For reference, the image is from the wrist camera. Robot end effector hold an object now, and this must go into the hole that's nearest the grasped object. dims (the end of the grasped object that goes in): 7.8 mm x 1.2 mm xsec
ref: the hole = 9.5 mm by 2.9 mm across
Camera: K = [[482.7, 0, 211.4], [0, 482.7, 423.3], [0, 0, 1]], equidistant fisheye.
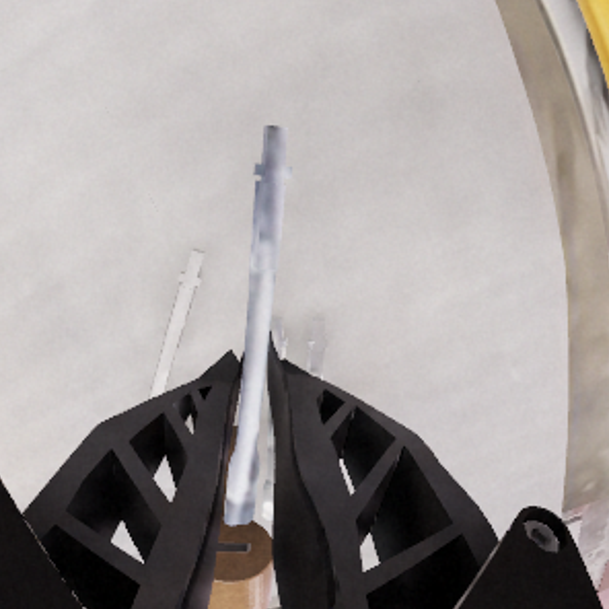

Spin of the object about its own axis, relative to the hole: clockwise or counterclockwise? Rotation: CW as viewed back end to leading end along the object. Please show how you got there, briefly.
Across its leading end, its midline runs from x=223, y=525 to x=252, y=522
Matched to the hole, that would run from x=223, y=522 to x=253, y=525
So it's rolled about 15° counterclockwise
=> counterclockwise
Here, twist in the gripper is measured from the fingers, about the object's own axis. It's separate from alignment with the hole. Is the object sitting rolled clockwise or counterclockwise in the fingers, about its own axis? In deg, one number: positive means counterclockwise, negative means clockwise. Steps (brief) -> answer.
Across its leading end, its midline runs from x=223, y=525 to x=252, y=522
Square in the fingers, that would run from x=223, y=522 to x=253, y=525
So it's rolled about 15° counterclockwise
=> 15
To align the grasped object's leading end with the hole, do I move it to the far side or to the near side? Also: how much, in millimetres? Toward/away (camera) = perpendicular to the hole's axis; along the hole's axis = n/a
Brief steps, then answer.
Leading end at x=238, y=524, hole at x=231, y=547
Gap along the axis ≈ 13.1 mm
Pushed straight in, it lands at x=238, y=555
Its miss has a component of 8.4 px to the near side
Scale that way ≈ 2.71 px/mm
Offset = 8.4 / 2.71 = 3.1 mm
=> far side, 3.1 mm
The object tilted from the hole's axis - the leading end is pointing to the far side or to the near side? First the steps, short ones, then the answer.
Leading end at x=238, y=524
50 mm back along its center line: x=257, y=339
If it were straight, that would be at x=234, y=349
The difference has a component of 11.5 px to the far side
At about 2.15 px/mm, that's 11.5 / 2.15 = 5.3 mm
Its back end leans asin(5.3 / 50) = 6° that way, so its leading end points to the near side
=> near side
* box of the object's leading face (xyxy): [223, 521, 252, 526]
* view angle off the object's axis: 49°
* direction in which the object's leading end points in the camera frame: [-0.05, 0.87, 0.49]
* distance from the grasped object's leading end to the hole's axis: 3.8 mm
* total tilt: 8°
